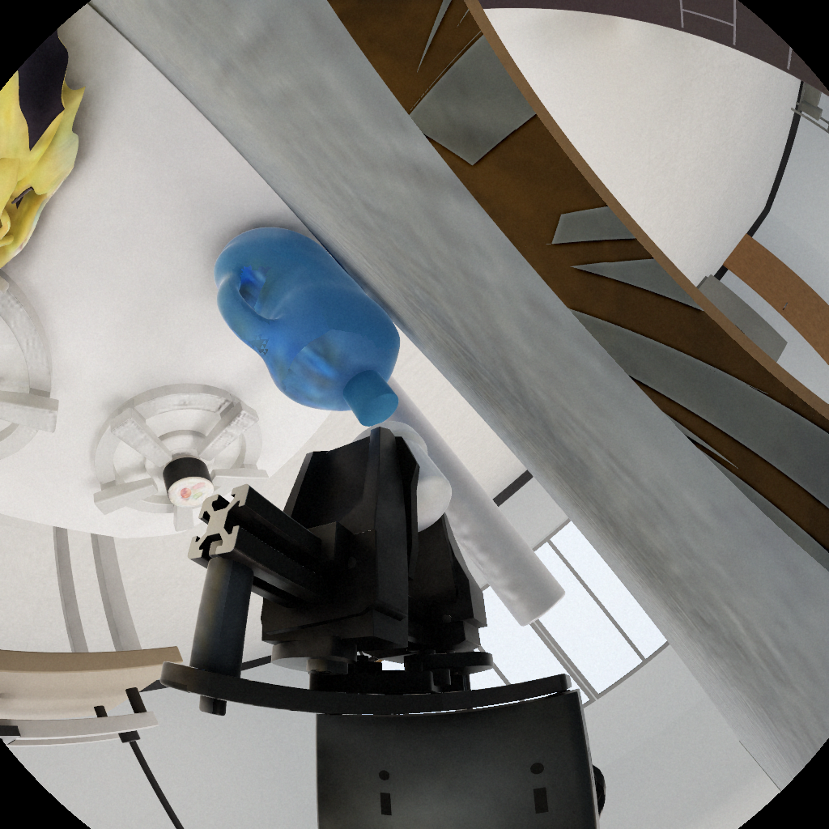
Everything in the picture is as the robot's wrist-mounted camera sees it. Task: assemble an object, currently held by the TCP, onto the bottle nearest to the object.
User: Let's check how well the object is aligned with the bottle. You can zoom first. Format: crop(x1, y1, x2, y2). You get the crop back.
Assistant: crop(260, 370, 450, 560)
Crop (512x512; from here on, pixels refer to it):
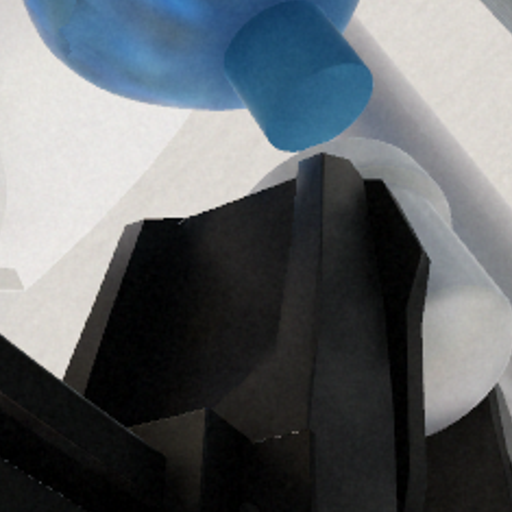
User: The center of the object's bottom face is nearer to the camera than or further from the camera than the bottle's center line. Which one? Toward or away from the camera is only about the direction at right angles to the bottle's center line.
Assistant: Nearer
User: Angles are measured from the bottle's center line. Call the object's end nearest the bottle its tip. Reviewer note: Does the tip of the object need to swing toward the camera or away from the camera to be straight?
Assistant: The tip needs to swing 20.5° toward the camera.
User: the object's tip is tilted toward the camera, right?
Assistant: no
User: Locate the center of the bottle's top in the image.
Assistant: [322, 110]
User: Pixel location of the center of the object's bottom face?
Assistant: [328, 236]
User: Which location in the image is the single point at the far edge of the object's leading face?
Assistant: [376, 296]
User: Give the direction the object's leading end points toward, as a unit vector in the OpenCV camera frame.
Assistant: [-0.48, -0.46, 0.75]
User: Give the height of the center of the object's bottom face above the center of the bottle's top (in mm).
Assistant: 17.1 mm
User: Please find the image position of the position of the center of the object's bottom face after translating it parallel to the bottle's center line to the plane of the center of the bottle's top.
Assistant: [256, 129]
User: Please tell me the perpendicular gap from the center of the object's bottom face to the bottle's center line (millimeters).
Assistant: 9.4 mm
